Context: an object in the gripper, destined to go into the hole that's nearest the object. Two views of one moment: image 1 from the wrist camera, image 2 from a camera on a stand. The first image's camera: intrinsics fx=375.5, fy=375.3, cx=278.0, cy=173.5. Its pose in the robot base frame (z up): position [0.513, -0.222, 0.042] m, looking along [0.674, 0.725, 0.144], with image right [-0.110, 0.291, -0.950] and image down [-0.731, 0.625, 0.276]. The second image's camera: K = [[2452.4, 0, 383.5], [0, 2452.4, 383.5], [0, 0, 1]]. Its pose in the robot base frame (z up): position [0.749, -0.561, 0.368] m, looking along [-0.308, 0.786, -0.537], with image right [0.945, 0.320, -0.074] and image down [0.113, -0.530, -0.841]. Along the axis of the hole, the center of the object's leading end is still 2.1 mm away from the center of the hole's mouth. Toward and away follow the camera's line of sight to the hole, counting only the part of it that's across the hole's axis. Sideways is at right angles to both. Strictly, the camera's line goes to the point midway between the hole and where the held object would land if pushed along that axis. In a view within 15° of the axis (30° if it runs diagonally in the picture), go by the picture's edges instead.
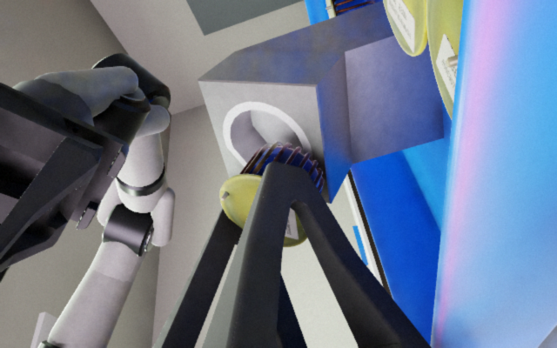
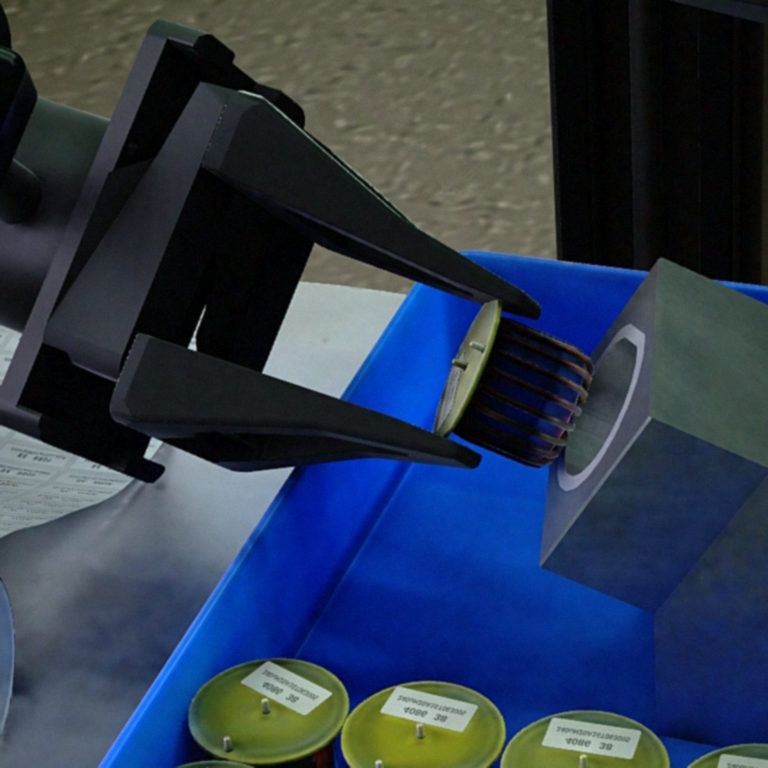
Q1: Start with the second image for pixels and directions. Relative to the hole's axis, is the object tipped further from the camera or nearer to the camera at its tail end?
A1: Further
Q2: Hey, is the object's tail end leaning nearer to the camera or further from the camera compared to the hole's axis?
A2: Further
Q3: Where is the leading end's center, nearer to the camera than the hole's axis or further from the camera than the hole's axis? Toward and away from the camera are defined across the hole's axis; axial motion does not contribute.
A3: Further
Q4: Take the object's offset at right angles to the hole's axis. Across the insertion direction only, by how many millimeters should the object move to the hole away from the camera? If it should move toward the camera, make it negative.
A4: -12.8 mm
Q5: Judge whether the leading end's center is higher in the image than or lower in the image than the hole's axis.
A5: Lower
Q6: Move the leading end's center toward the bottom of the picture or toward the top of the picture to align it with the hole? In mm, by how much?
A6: Up, 4.1 mm
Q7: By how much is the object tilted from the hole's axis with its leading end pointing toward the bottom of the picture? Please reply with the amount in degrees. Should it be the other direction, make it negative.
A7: -1
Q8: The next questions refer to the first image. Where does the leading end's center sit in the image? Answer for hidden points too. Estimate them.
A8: (290, 168)
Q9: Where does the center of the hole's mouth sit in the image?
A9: (265, 147)
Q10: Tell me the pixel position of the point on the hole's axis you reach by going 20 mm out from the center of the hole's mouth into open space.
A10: (241, 176)
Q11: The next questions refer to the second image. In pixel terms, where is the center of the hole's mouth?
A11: (600, 404)
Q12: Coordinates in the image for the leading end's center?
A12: (570, 411)
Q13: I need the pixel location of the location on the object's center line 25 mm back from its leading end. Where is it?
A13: (471, 370)
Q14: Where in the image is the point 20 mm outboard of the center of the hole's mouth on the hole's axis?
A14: (520, 369)
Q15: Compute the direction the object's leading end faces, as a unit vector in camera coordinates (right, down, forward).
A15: [0.92, 0.38, 0.14]
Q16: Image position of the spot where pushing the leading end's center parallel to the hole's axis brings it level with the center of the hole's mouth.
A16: (579, 414)
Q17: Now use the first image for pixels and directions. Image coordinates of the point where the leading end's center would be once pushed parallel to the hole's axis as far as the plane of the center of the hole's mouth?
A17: (292, 165)
